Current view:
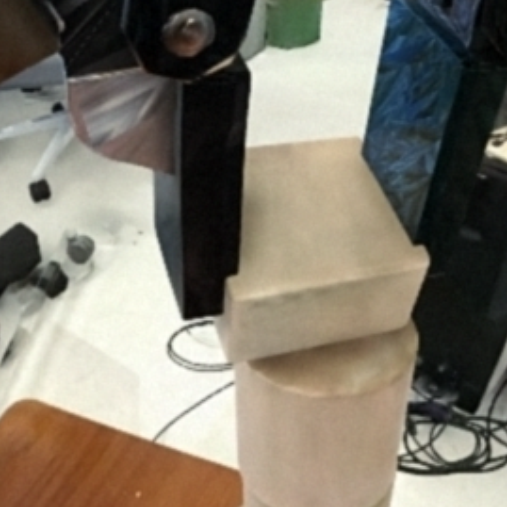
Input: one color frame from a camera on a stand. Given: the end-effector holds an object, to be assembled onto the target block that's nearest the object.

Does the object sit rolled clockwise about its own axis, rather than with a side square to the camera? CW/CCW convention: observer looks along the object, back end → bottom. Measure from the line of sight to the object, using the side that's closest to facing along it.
No
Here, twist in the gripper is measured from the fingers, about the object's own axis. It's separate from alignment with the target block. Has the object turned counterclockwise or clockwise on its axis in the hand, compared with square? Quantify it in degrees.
Counterclockwise, 1°
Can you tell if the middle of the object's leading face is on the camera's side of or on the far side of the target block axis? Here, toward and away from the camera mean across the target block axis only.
Far side
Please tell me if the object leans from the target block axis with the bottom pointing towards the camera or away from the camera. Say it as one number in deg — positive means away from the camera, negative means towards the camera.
11
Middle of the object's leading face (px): (291, 274)
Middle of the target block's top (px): (326, 328)
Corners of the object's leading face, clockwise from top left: (180, 223), (344, 200), (412, 329), (227, 367)
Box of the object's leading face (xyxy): [180, 200, 412, 367]
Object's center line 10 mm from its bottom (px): (299, 228)
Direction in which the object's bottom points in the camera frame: [-0.21, 0.60, 0.77]
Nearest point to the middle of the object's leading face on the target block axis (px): (328, 305)
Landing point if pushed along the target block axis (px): (290, 297)
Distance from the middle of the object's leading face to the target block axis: 9 mm
